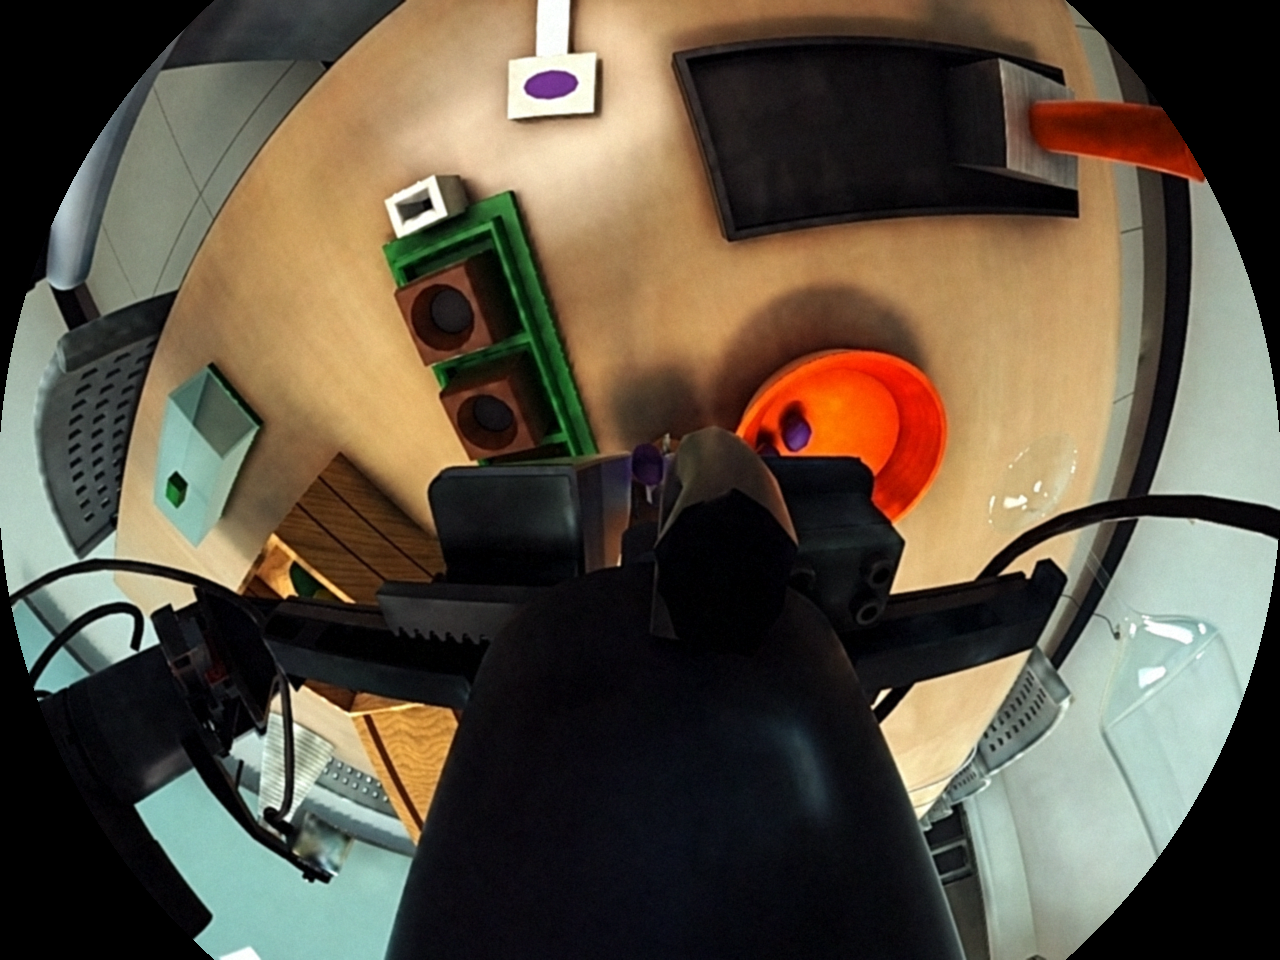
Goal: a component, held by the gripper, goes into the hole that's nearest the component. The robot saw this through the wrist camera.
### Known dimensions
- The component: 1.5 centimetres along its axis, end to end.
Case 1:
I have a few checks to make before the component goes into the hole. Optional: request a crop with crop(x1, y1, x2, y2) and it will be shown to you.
crop(600, 400, 740, 540)
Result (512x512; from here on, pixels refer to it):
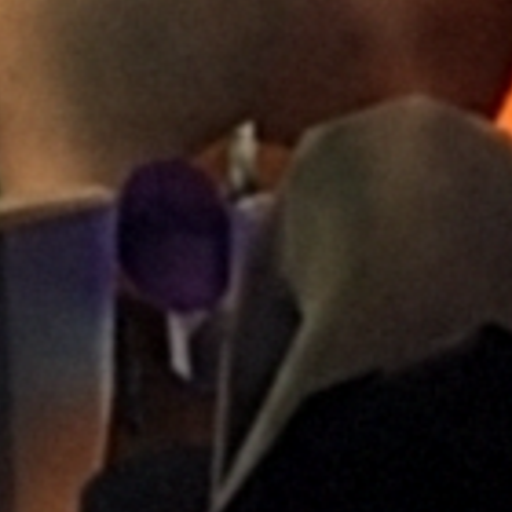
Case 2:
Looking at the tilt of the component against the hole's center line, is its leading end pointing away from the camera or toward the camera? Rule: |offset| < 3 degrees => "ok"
toward
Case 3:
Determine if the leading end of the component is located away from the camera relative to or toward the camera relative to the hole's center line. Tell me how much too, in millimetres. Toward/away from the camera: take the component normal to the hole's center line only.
away, 3.3 mm
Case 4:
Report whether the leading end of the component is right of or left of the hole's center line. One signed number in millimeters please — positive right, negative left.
-3.6
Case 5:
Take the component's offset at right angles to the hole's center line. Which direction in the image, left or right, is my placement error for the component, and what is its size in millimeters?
Left, 3.6 mm
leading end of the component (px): [198, 293]
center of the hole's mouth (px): [249, 319]
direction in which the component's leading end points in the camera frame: [0.28, 0.69, 0.67]
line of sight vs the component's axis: 47 degrees
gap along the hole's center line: 2.7 mm
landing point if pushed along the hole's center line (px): [203, 306]
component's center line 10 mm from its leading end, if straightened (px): [175, 240]
